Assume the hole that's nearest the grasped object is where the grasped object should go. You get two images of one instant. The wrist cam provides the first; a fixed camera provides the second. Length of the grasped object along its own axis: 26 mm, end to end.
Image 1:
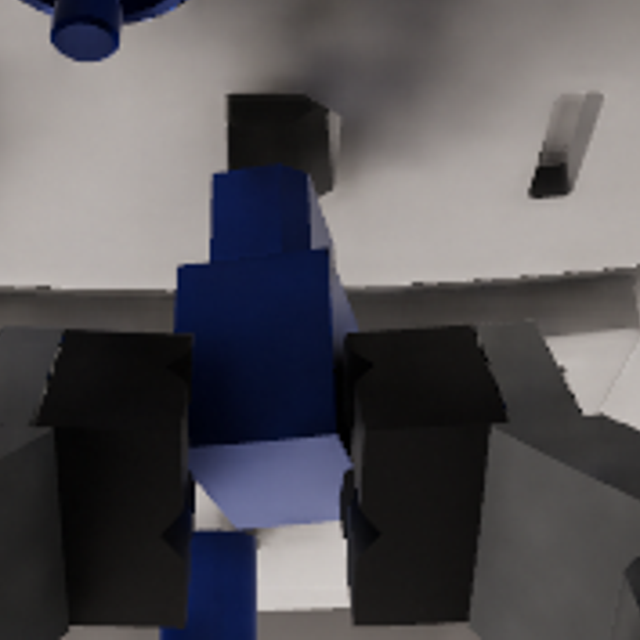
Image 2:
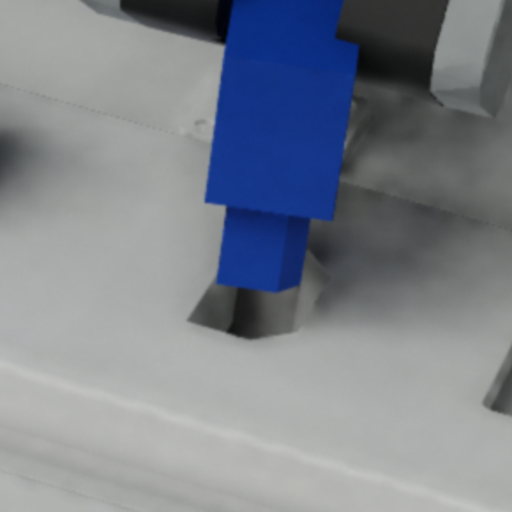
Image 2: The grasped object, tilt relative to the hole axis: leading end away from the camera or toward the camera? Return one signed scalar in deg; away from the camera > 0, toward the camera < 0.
1.1
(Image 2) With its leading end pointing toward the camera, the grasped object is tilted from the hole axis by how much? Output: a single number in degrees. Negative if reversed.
-1.1
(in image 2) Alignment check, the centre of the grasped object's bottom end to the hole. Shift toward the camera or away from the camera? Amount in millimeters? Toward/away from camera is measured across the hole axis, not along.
away, 1.5 mm
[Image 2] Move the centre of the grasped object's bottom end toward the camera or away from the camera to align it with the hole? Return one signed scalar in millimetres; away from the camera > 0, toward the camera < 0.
1.5
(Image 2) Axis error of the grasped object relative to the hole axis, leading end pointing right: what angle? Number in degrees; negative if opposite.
0.9
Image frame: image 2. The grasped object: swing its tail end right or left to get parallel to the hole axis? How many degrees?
right, 0.9 deg
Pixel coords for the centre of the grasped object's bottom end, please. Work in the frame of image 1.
(277,216)
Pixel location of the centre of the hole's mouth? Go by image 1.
(278,155)
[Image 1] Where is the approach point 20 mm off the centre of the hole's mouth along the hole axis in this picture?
(284,346)
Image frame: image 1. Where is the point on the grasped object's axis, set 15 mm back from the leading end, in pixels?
(280,364)
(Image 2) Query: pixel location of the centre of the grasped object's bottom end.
(264,243)
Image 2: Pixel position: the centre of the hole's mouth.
(262,286)
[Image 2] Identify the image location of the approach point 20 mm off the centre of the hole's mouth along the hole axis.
(290,111)
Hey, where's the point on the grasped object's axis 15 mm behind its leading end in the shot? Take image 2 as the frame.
(283,111)
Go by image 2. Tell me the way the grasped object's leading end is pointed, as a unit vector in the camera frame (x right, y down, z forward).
[-0.13, 0.79, 0.60]
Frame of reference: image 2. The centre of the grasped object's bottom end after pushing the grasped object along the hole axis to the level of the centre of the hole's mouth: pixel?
(256,293)
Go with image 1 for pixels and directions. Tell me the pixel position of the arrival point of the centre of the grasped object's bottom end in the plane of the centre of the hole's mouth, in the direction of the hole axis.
(276,165)
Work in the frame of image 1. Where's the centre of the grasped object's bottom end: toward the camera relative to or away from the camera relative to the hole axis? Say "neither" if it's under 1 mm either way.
away
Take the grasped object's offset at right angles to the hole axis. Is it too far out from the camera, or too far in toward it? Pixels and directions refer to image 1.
Too far out from the camera, 1.5 mm.
